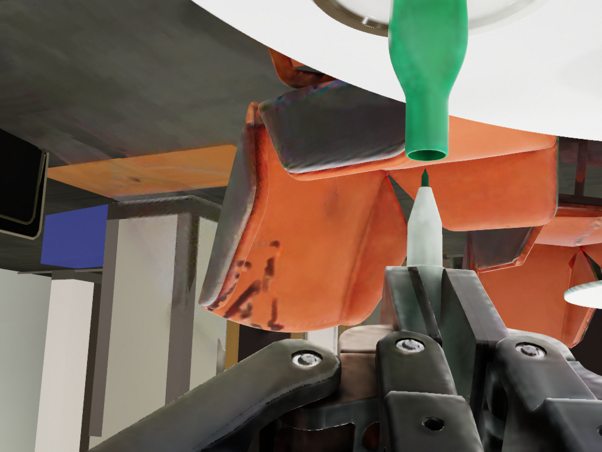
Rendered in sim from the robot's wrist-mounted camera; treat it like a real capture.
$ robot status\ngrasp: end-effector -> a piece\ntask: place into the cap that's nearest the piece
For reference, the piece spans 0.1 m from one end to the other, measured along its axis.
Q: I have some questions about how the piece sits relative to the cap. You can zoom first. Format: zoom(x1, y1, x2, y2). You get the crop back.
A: zoom(330, 90, 520, 280)
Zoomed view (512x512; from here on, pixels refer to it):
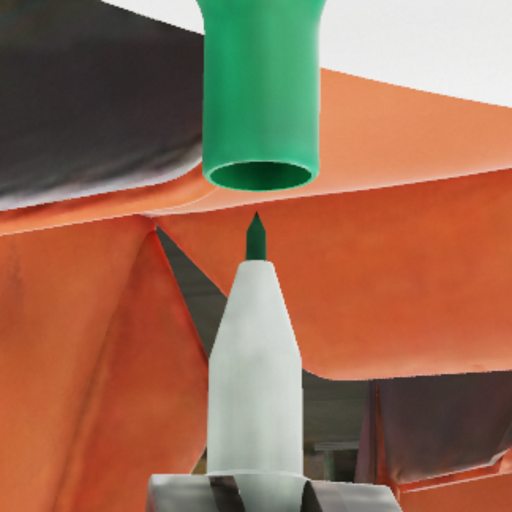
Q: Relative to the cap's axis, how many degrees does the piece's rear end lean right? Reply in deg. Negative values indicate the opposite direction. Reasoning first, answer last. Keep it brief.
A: Leading end at (256, 210)
20 mm back along its center line: (254, 426)
If it were straight, that would be at (254, 425)
The difference has a component of 0.2 px right
At about 11.26 px/mm, that's 0.2 / 11.26 = 0.0 mm
Its rear end leans asin(0.0 / 20) = 0° that way
Final answer: 0
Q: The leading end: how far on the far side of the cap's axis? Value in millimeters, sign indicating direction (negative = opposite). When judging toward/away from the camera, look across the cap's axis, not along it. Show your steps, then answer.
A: Leading end at (256, 210), cap at (260, 176)
Gap along the axis ≈ 3.8 mm
Pushed straight in, it lands at (256, 170)
Its miss has a component of 5.8 px toward the camera
Scale that way ≈ 3.15 px/mm
Offset = 5.8 / 3.15 = 1.8 mm
Final answer: -1.8
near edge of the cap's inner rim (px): (260, 161)
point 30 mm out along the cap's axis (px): (257, 496)
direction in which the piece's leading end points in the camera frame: [0.04, -0.98, 0.18]
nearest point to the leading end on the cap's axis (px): (260, 216)
